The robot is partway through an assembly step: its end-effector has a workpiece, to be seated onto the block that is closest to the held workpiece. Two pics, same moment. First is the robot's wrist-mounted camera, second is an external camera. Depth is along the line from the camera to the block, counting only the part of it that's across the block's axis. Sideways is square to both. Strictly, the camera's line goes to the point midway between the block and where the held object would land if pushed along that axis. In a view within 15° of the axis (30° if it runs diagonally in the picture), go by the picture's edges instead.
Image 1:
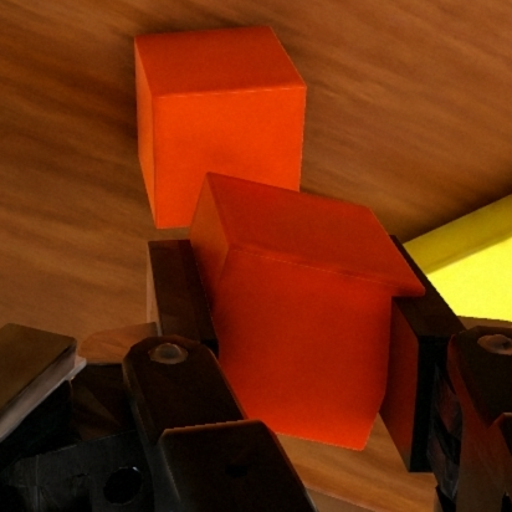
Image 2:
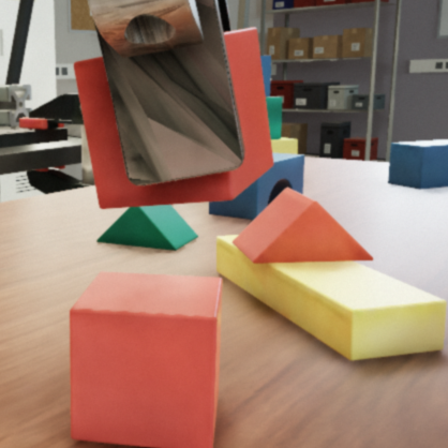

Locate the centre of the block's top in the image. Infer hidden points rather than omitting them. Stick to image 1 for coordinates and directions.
(228, 159)
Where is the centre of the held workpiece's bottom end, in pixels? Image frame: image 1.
(264, 262)
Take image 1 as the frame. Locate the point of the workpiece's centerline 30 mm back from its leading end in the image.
(299, 352)
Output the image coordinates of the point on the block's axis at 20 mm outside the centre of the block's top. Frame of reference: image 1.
(250, 216)
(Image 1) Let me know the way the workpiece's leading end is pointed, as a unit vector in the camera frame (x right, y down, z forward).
[0.03, -0.34, 0.94]
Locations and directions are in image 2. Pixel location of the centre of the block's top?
(151, 291)
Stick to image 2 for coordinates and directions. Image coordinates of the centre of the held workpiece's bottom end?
(189, 187)
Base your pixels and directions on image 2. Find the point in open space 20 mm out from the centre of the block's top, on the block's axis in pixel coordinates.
(151, 201)
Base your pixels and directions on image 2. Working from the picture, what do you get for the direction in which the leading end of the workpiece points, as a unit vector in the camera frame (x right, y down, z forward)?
[0.19, 0.96, 0.21]
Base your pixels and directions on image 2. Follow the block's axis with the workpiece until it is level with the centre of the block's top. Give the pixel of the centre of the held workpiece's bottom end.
(188, 290)
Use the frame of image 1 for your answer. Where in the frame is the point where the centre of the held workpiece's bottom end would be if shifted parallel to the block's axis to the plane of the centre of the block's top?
(238, 194)
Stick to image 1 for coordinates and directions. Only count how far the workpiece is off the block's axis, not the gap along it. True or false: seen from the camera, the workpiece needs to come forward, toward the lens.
True
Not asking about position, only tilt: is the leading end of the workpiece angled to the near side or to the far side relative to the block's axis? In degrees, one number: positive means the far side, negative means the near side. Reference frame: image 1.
+10
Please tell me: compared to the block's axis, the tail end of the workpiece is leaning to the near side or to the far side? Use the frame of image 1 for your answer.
Near side
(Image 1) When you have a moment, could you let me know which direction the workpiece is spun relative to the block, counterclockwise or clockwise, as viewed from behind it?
Clockwise
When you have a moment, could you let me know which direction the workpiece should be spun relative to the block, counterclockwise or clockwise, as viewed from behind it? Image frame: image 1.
Counterclockwise
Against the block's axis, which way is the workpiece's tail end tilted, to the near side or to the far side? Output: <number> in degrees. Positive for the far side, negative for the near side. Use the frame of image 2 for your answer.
-2
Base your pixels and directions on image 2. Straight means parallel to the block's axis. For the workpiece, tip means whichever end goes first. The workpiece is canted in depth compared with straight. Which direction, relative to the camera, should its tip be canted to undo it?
Toward the camera
